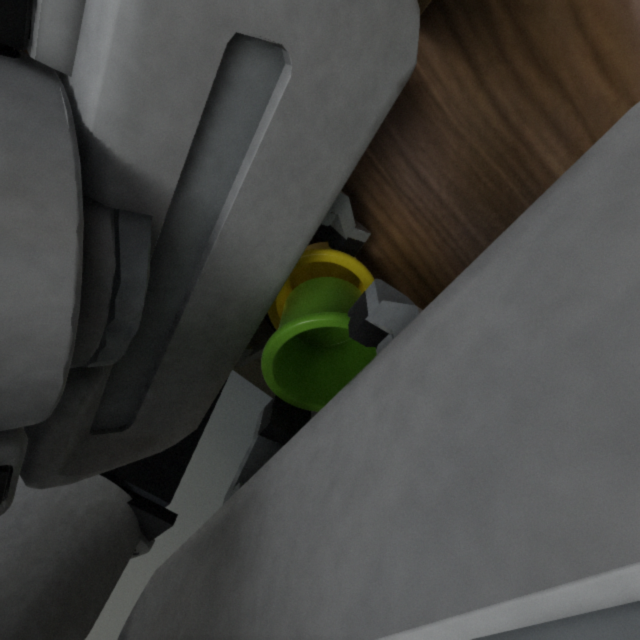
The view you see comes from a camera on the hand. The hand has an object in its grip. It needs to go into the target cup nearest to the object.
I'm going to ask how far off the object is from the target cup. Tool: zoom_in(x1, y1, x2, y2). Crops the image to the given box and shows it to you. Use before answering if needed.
zoom_in(240, 180, 440, 380)
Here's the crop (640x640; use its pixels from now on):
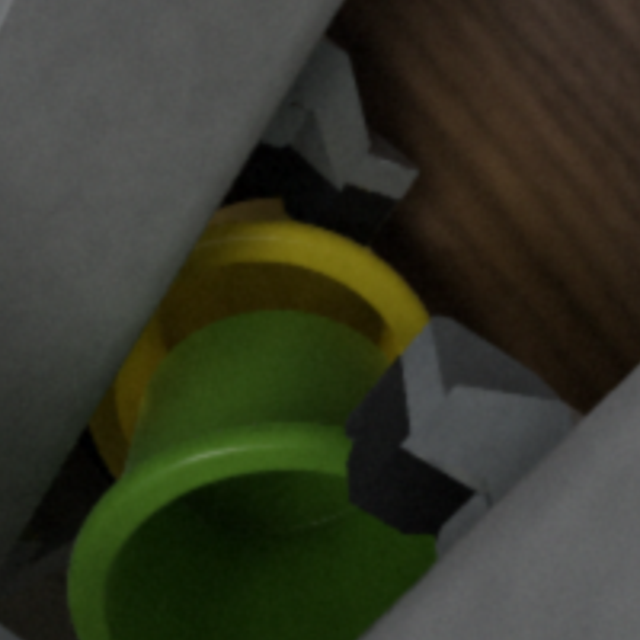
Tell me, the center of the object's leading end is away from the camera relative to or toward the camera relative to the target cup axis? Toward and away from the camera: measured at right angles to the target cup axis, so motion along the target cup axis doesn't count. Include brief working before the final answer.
Leading end at [274, 427], target cup at [262, 404]
Gap along the axis ≈ 5.1 mm
Pushed straight in, it lands at [275, 411]
Its miss has a component of 5.7 px away from the camera
Scale that way ≈ 5.91 px/mm
Offset = 5.7 / 5.91 = 1.0 mm
Final answer: away
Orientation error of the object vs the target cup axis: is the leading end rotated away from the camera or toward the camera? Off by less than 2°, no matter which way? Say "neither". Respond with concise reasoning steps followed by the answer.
Leading end at [274, 427]
30 mm back along its center line: [281, 568]
If it were straight, that would be at [265, 544]
The difference has a component of 24.1 px away from the camera
At about 6.71 px/mm, that's 24.1 / 6.71 = 3.6 mm
Its back end leans asin(3.6 / 30) = 7° that way, so its leading end points toward the camera
Final answer: toward
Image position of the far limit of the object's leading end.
[264, 529]
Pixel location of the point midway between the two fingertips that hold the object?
[280, 573]
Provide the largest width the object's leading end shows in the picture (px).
271
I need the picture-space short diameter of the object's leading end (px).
220
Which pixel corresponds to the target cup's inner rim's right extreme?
[411, 416]
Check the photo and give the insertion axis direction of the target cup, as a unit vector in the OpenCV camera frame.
[0.05, -0.49, 0.87]
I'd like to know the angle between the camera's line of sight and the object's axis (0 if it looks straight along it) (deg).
35
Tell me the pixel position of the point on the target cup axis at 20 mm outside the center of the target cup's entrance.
[256, 472]
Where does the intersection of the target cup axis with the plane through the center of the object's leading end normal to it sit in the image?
[261, 420]
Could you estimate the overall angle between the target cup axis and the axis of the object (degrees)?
8
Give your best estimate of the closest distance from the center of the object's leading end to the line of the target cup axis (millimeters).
2.2
